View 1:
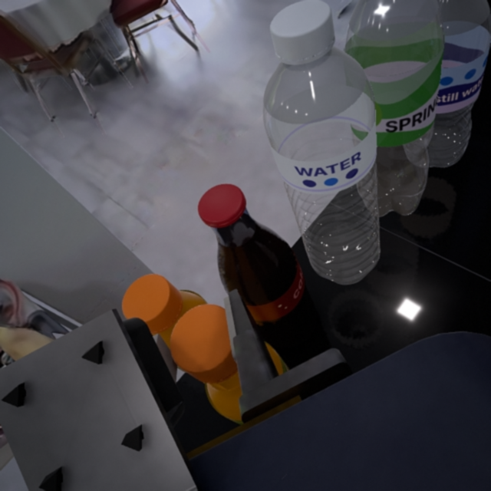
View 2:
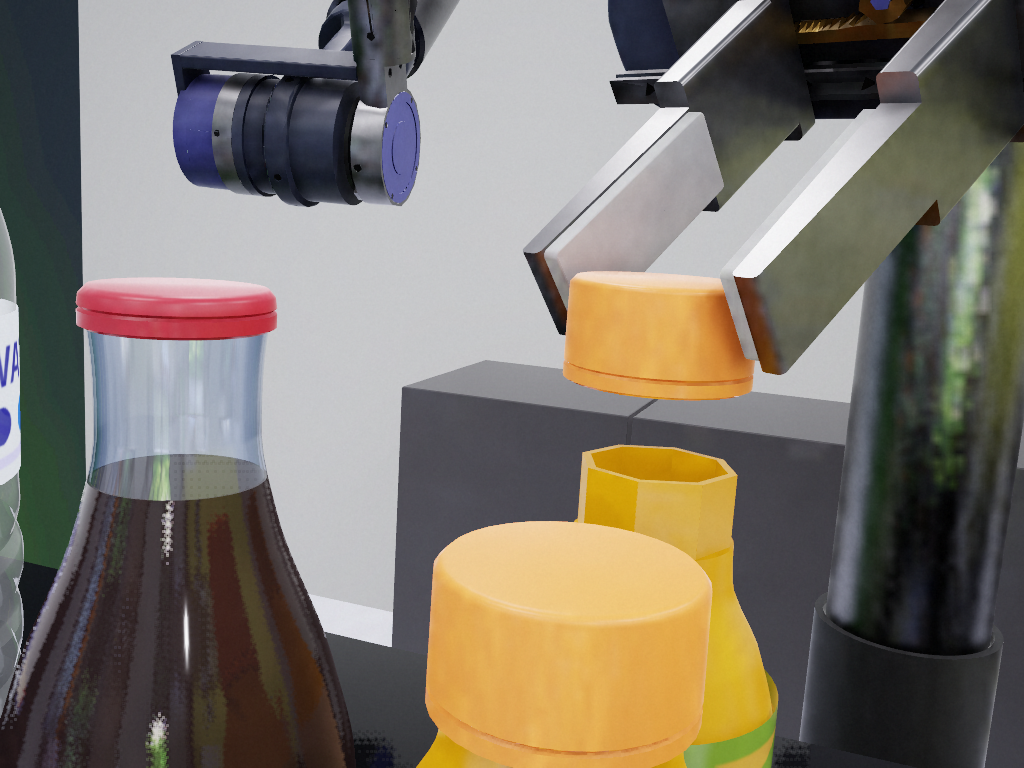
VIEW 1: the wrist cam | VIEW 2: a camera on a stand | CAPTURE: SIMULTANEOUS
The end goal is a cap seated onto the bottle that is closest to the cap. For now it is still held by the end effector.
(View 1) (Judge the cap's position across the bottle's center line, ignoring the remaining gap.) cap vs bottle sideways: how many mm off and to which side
3.1 mm, right
